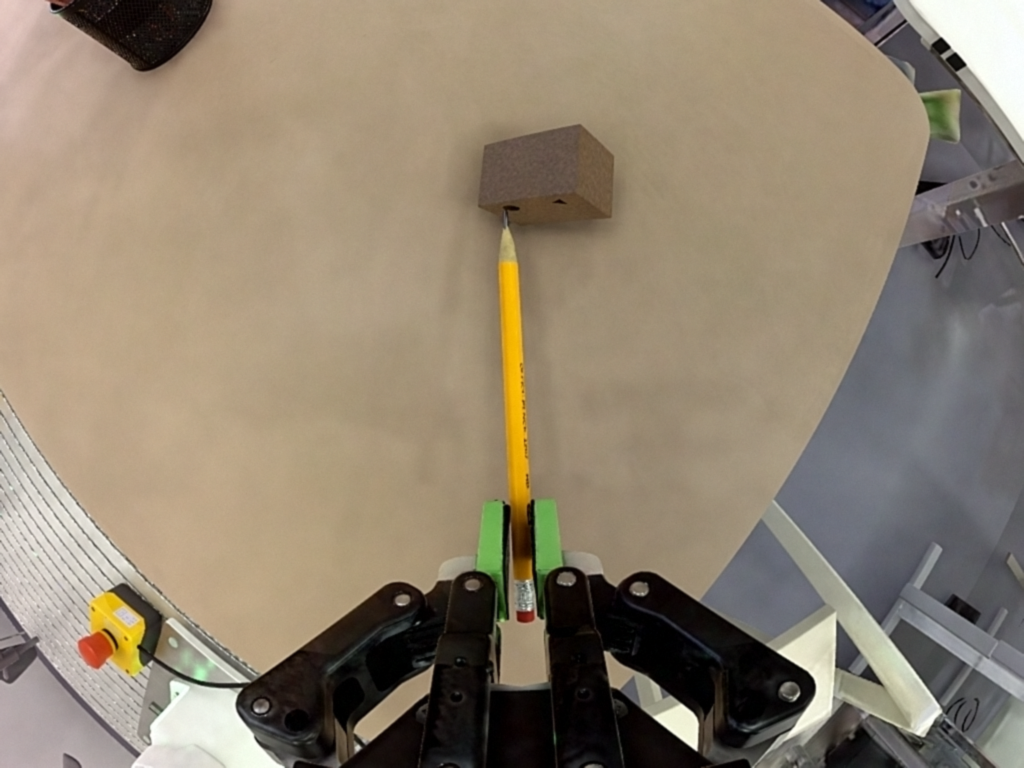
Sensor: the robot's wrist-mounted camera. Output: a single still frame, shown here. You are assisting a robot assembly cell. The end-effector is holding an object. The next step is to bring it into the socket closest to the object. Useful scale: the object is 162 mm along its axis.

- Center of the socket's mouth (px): (511, 208)
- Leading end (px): (505, 209)
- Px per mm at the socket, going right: 2.4
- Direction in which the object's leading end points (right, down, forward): [-0.05, -0.98, 0.18]

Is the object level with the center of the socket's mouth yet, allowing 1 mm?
Yes
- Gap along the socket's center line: 0.9 mm
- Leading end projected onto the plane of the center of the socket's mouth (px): (505, 207)
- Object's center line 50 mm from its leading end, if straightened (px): (494, 327)
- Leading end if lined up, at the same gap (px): (511, 210)

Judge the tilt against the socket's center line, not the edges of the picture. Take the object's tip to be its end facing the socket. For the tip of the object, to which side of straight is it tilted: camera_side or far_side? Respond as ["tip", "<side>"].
["tip", "far_side"]

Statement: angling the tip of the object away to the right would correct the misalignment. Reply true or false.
true

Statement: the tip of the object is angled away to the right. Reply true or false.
false

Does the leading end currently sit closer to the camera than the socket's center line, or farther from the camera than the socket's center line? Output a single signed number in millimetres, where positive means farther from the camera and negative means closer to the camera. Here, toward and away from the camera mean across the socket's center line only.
-0.1
